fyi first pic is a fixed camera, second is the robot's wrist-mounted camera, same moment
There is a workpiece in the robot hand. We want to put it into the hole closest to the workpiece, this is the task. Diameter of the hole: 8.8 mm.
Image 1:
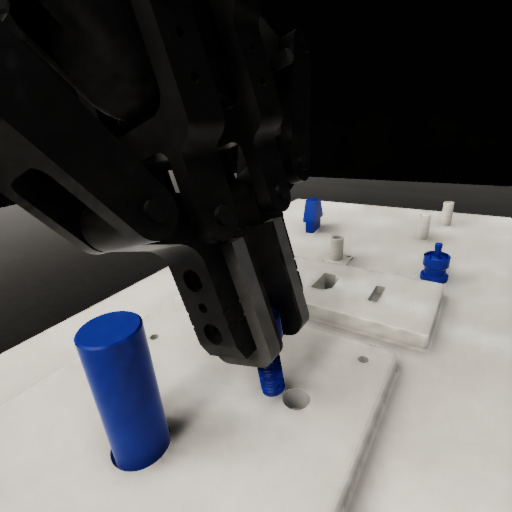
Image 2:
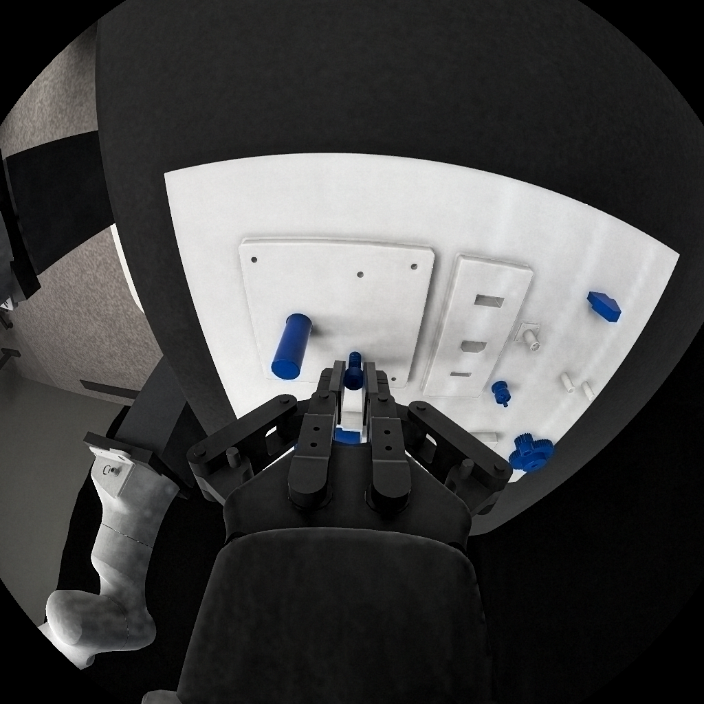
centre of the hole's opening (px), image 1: (296, 398)
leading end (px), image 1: (273, 388)
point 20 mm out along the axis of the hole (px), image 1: (295, 349)
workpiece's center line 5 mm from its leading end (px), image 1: (271, 376)
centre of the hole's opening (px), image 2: (355, 364)
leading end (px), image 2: (355, 356)
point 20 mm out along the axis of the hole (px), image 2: (354, 385)
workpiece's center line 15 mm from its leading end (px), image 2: (354, 369)
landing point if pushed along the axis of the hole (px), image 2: (355, 355)
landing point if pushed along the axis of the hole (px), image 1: (273, 389)

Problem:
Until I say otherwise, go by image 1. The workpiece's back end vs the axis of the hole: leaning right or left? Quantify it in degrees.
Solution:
6 degrees left

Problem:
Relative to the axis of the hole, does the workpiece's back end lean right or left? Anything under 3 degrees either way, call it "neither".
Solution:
left

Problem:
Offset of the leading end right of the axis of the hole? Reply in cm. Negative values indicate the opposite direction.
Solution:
-0.75

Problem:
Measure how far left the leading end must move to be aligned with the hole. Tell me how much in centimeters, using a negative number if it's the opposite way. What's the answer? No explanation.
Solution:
-0.75

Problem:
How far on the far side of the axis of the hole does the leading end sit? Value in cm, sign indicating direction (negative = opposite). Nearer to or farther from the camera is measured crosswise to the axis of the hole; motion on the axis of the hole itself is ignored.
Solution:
0.39

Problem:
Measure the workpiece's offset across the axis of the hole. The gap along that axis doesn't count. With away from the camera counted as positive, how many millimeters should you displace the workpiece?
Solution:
-3.9 mm

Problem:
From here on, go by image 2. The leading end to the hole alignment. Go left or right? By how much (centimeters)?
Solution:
0.06 cm right
